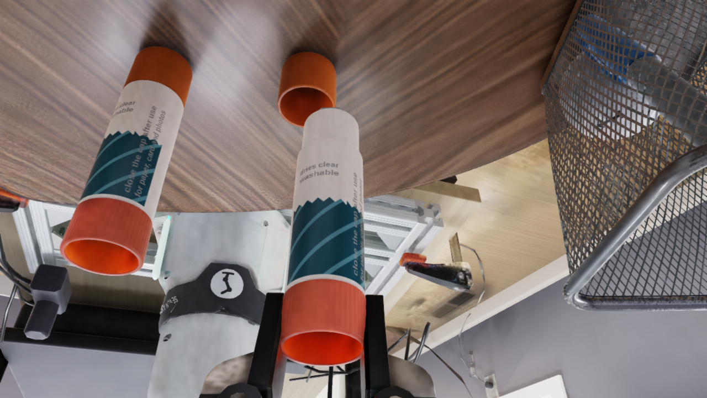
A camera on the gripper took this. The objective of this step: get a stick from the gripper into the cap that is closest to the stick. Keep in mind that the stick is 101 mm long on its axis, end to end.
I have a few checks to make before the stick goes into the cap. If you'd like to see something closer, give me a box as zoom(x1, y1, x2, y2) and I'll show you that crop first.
zoom(140, 30, 480, 370)
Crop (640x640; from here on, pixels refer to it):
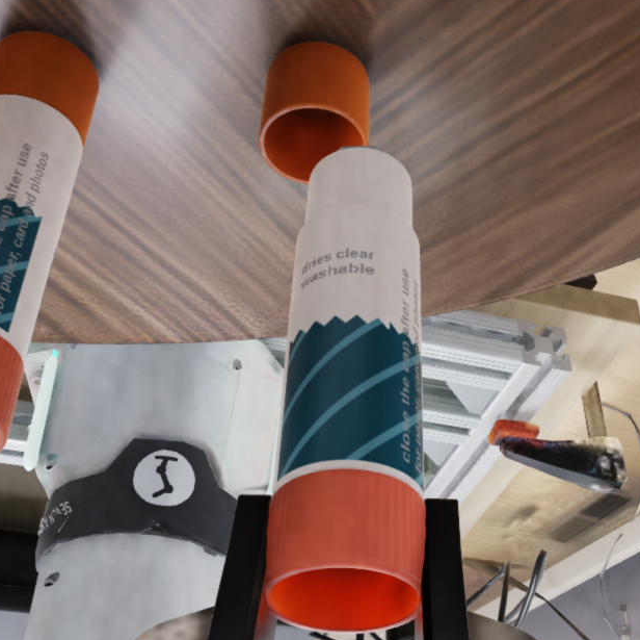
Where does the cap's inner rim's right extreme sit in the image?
(364, 149)
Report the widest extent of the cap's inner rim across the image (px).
101 px
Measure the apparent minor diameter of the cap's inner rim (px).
74 px
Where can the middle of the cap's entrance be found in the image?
(314, 146)
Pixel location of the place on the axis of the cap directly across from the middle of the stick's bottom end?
(311, 183)
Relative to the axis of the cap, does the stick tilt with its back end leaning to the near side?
Yes
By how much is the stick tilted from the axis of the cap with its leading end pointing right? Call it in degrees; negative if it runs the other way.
0.7
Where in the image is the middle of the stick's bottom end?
(360, 176)
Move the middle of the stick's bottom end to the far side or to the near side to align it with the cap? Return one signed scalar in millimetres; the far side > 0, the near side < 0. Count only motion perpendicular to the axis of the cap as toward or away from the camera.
3.5
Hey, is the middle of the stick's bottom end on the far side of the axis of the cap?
No
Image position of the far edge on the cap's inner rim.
(313, 181)
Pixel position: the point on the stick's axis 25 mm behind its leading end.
(357, 255)
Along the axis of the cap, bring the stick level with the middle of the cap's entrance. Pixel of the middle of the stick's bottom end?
(361, 138)
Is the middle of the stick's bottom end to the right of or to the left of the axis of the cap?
Right
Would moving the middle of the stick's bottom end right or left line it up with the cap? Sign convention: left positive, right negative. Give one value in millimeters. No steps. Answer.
11.2
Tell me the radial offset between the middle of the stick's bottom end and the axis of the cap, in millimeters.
11.7 mm
